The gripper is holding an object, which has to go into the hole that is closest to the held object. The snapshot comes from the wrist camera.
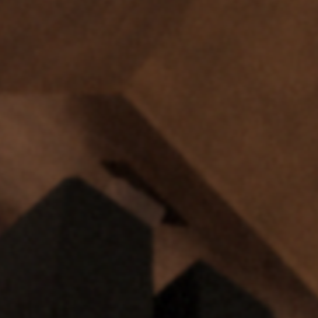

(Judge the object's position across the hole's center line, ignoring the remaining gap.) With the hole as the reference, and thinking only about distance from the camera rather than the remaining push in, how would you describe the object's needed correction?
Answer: Further from the camera
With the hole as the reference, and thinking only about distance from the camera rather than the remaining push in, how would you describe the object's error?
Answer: Closer to the camera than the target
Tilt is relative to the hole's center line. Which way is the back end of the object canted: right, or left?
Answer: It's canted right.
